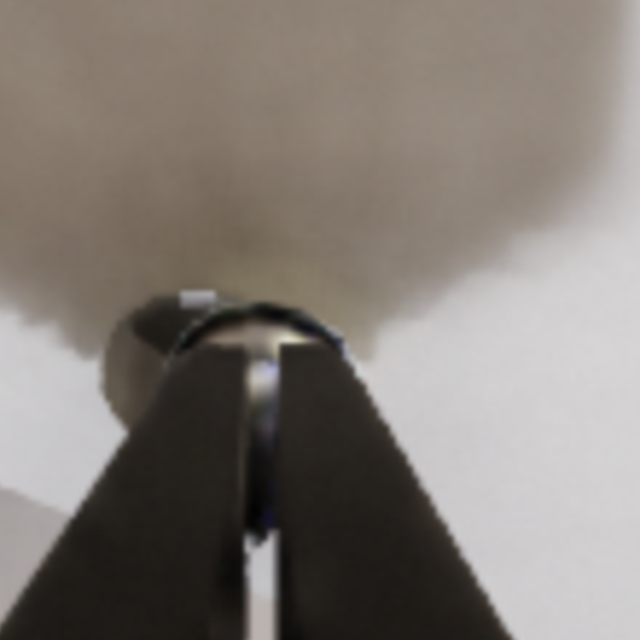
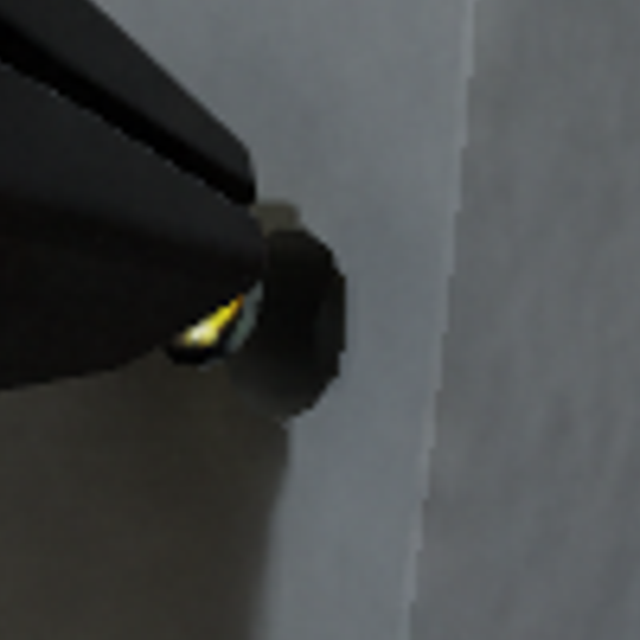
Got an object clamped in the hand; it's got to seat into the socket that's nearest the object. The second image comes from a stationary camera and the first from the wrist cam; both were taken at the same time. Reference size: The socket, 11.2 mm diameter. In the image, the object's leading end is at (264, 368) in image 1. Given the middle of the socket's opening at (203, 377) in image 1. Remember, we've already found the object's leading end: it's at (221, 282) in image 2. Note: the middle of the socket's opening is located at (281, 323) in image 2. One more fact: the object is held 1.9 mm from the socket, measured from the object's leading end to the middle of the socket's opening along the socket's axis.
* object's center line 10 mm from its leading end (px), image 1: (253, 501)
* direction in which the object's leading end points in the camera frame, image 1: [0.08, -0.40, 0.91]
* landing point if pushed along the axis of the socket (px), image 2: (246, 285)
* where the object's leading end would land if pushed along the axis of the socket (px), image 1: (265, 345)

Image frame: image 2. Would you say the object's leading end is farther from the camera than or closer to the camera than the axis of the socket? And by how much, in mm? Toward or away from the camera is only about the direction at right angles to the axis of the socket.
farther, 3.5 mm

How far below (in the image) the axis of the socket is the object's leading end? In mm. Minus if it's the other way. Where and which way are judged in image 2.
-2.0

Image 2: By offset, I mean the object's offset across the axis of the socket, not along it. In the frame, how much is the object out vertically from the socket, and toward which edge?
2.0 mm, toward the top edge
